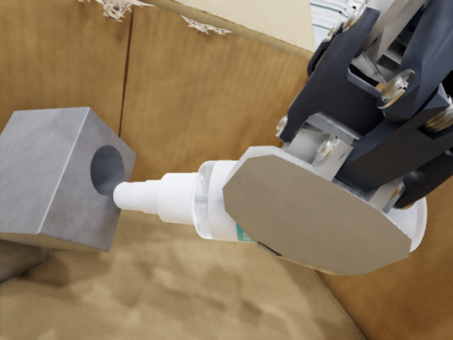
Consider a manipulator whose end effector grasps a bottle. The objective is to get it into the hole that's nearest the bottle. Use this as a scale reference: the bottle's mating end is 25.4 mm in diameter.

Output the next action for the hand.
Shift the bottle 13.2 mm toward the top of the picture and 6.9 mm toward the viewer. Then slide it straight in.
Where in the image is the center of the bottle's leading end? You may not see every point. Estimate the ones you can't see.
x=121, y=195
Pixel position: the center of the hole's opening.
x=108, y=170
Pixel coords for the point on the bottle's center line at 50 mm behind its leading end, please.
x=209, y=199
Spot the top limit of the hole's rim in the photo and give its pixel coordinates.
x=110, y=145
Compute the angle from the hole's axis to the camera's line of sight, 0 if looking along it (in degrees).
53.4°
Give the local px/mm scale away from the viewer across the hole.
1.2
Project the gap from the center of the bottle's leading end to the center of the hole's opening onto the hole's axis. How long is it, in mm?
3.0 mm
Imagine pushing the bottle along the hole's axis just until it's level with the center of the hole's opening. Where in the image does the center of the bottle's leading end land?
x=116, y=195
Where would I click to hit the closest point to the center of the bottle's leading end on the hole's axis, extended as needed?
x=114, y=170
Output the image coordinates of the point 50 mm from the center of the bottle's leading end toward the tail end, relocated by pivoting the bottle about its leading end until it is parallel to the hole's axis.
x=208, y=197
